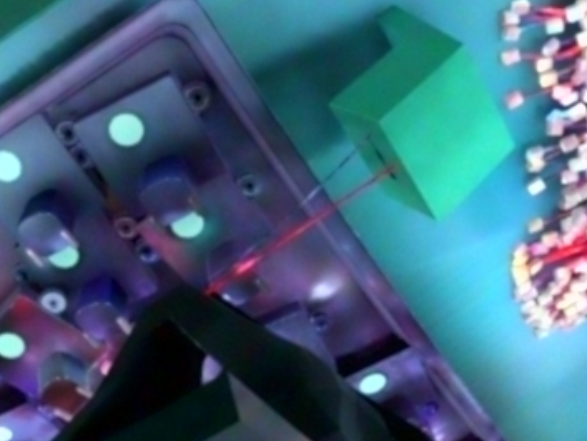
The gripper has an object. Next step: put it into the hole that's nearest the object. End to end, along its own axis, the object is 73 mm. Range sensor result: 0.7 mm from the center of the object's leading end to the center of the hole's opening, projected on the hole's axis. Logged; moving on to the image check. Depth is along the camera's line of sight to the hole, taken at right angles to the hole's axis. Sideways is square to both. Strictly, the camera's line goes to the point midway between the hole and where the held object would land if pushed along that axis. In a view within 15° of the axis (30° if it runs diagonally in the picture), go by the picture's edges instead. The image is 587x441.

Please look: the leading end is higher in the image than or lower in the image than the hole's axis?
higher
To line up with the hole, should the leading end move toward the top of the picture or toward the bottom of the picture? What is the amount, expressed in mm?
down, 1.5 mm
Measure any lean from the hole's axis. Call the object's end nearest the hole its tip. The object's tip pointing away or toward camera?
toward
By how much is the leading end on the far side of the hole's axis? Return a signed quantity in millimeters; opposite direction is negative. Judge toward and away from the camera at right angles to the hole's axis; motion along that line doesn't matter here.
-8.4
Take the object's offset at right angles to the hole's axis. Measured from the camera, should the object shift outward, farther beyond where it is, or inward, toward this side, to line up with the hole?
Outward
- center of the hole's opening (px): [382, 159]
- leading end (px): [383, 150]
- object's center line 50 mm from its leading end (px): [221, 276]
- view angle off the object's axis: 82 deg
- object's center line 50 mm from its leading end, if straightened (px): [223, 283]
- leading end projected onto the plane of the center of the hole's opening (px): [385, 148]
